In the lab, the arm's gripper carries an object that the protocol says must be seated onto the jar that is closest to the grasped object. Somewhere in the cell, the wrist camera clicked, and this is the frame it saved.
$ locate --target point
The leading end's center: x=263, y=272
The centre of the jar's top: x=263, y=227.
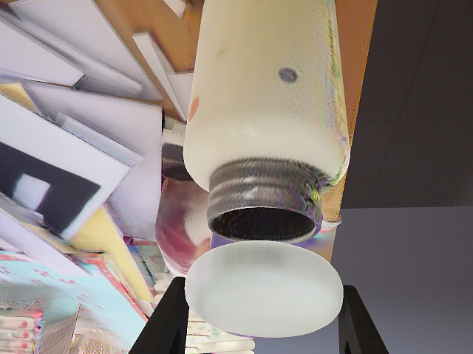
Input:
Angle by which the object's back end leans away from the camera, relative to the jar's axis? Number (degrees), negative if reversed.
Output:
-12
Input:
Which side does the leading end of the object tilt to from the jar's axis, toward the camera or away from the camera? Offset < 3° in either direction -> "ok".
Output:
away
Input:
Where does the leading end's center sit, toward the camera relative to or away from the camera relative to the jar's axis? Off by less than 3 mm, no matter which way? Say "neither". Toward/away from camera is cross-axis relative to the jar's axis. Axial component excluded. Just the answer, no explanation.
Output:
toward
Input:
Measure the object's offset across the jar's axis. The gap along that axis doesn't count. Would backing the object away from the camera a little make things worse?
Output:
No
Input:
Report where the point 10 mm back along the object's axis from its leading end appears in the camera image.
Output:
x=262, y=300
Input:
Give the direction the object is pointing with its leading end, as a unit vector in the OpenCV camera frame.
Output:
[0.08, -0.76, 0.64]
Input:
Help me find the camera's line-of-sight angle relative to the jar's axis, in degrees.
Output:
69°
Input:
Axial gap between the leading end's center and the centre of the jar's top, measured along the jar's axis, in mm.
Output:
24.6 mm
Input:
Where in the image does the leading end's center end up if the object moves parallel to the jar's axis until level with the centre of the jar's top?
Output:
x=264, y=205
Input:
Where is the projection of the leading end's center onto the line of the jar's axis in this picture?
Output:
x=262, y=287
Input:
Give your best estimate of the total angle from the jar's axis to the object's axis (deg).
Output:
12°
